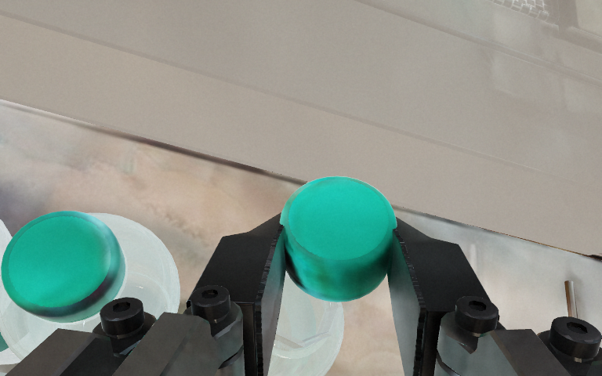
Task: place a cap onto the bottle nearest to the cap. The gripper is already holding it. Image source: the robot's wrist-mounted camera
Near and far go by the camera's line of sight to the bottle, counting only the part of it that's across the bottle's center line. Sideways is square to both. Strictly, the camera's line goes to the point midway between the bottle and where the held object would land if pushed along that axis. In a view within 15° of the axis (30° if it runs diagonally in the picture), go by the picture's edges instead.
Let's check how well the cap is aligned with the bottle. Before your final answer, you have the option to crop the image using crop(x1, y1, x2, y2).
crop(200, 146, 430, 376)
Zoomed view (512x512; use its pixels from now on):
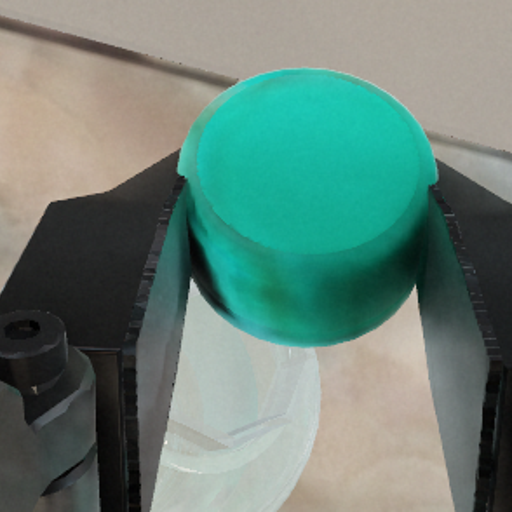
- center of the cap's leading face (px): (303, 238)
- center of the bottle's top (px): (232, 352)
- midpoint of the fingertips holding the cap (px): (303, 165)
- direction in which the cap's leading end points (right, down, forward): [0.03, 0.64, 0.77]
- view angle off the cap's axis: 32°
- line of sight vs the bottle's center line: 18°

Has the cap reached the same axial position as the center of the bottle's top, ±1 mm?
no
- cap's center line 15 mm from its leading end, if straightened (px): (346, 209)
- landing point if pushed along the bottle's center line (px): (256, 269)

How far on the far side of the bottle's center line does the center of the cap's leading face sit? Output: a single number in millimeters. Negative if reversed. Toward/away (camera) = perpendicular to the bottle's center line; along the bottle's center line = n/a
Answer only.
9.4

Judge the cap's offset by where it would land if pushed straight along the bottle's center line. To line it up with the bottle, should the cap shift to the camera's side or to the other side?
the camera's side

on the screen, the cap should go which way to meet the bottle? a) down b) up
a

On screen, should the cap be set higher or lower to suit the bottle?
lower

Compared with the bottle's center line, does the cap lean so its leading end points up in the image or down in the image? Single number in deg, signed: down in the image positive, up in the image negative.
24

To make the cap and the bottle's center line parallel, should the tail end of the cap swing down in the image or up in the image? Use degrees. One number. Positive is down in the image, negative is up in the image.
24

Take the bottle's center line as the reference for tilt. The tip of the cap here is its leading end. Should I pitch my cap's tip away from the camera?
No.

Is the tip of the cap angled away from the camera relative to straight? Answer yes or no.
yes
